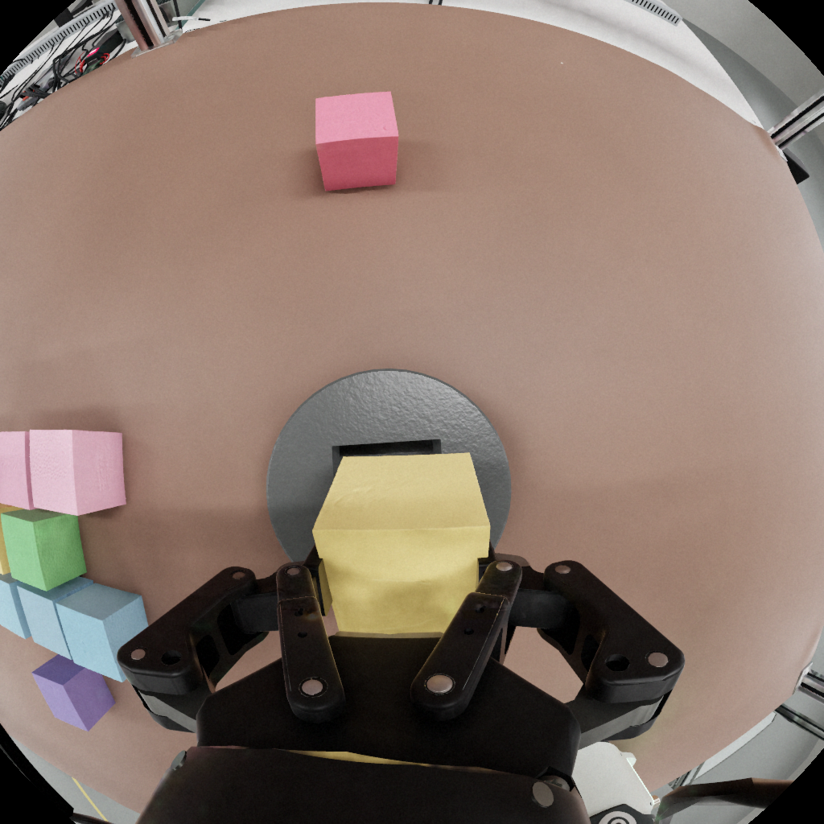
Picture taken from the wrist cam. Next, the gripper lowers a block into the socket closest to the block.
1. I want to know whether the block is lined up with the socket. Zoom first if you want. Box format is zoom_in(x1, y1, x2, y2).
zoom_in(290, 370, 560, 640)
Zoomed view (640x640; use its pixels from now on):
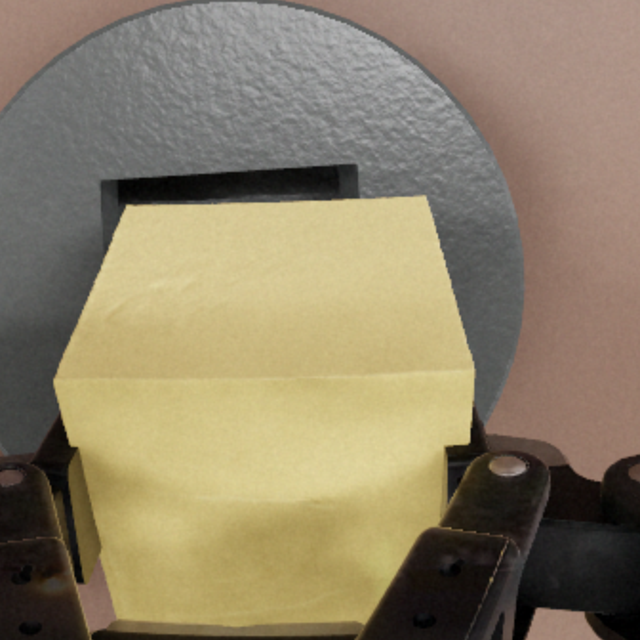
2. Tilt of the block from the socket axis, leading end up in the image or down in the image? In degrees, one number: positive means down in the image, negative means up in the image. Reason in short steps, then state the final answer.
Leading end at (282,323)
50 mm back along its center line: (272,484)
If it were straight, that would be at (304,383)
The difference has a component of 107.8 px down in the image
At about 5.59 px/mm, that's 107.8 / 5.59 = 19.3 mm
Its back end leans asin(19.3 / 50) = 23° that way, so its leading end points up in the image
Final answer: -23
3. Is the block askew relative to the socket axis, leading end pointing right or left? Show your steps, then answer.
Leading end at (282,323)
50 mm back along its center line: (272,484)
If it were straight, that would be at (304,383)
The difference has a component of 30.1 px left
At about 6.02 px/mm, that's 30.1 / 6.02 = 5.0 mm
Its back end leans asin(5.0 / 50) = 6° that way, so its leading end points right
Final answer: right
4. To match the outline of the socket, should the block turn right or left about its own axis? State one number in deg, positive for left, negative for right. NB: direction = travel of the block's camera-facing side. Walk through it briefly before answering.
Across its leading end, its midline runs from (142,325) to (424,317)
Matched to the socket, that would run from (142,325) to (424,317)
So it's rolled about 0°
Final answer: 0
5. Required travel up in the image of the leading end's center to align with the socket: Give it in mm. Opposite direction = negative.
1.3
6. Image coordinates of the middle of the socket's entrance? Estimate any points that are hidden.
(236,297)
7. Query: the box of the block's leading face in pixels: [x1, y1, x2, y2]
[124, 194, 427, 427]
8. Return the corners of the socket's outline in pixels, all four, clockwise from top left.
(98,179), (357,163), (371,406), (118,424)
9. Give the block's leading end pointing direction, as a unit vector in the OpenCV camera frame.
[0.03, -0.33, 0.94]
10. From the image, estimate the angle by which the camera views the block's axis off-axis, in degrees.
34
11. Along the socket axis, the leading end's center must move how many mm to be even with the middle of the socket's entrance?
Hard to tell from nearly end-on: roughly 15 to 38 mm. A side view would settle it.
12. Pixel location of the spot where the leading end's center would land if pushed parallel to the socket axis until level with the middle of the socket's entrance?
(274,302)
